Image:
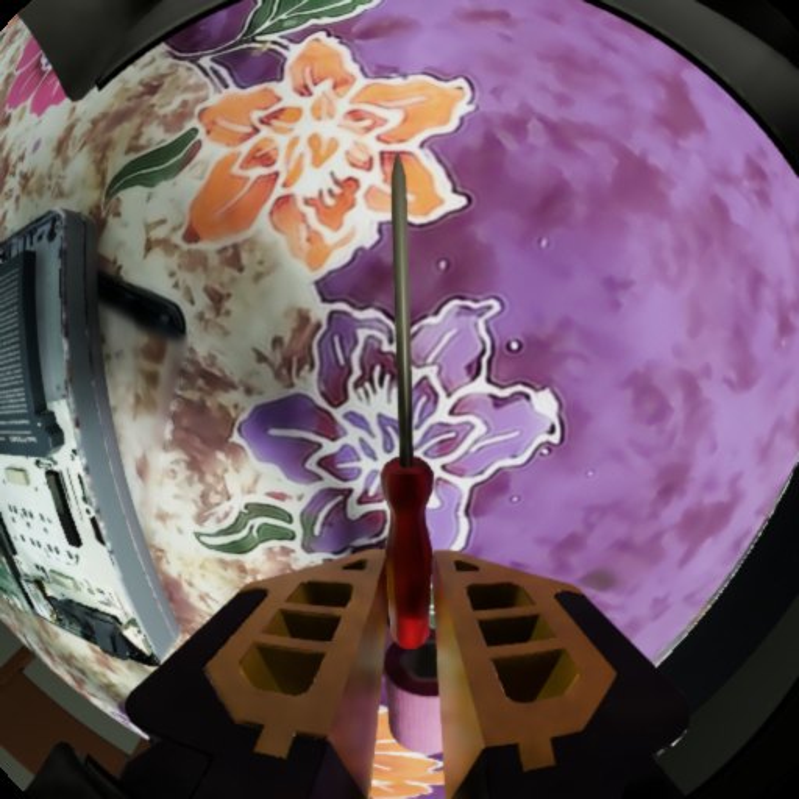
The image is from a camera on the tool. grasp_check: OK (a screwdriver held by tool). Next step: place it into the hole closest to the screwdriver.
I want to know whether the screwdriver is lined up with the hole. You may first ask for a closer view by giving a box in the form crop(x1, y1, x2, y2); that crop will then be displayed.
crop(300, 520, 500, 720)
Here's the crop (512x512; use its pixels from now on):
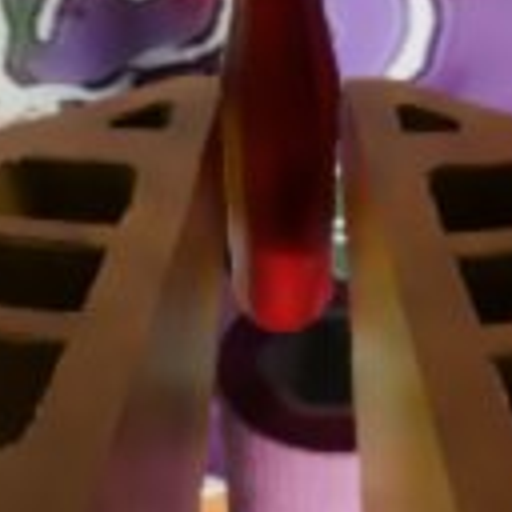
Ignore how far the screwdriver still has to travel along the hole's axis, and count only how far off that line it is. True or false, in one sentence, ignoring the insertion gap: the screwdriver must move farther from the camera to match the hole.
False, it must not move farther from the camera.
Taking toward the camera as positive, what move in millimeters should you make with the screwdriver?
2.9 mm
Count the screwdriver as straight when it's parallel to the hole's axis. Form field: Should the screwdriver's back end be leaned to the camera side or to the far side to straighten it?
The back end should be leaned 4.9° to the far side.
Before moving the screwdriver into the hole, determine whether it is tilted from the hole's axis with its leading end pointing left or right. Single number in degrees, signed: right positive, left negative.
0.2
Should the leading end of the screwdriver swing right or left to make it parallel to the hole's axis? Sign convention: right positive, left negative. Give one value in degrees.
-0.2
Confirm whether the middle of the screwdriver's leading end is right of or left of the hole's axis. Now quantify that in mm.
Left, 6.3 mm
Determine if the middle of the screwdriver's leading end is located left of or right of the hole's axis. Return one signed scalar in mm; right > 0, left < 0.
-6.3
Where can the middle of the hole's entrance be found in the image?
(338, 359)
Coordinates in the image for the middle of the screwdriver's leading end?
(283, 308)
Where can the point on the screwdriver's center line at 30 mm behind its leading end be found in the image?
(279, 121)
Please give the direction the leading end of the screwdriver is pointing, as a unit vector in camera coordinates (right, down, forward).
[0.03, 0.96, 0.28]
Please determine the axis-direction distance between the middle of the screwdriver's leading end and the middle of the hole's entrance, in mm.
6.1 mm
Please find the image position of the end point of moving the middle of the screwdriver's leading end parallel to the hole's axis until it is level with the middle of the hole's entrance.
(284, 341)
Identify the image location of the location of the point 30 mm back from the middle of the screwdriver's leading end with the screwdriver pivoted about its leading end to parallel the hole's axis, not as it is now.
(281, 105)
